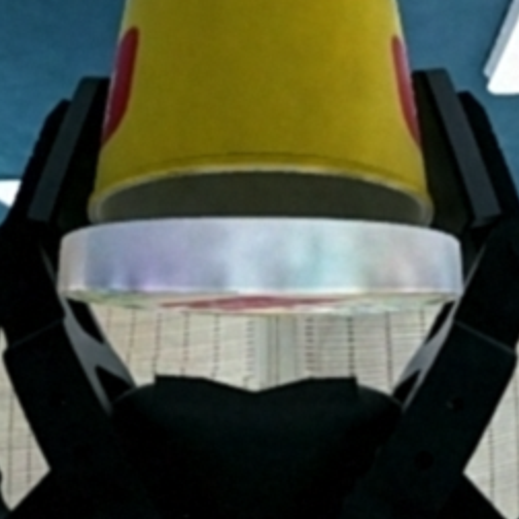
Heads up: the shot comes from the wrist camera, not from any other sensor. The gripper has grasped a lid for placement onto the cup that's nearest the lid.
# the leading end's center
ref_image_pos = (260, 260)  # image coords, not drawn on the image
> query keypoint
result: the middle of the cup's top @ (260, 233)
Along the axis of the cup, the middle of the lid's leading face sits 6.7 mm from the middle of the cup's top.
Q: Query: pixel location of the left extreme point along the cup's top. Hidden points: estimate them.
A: (93, 228)

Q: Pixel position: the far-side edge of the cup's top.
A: (260, 269)

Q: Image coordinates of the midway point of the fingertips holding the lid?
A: (263, 87)

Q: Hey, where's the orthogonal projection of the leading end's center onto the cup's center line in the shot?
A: (260, 266)

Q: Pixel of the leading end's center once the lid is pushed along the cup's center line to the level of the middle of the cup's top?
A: (260, 225)

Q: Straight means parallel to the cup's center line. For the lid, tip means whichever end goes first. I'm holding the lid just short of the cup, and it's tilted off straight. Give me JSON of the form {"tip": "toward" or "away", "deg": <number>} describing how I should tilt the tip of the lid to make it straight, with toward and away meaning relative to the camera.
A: {"tip": "away", "deg": 5}

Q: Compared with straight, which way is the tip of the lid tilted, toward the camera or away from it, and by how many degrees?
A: Toward the camera, 5°

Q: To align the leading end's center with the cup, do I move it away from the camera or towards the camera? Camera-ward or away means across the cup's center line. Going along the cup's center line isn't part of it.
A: away
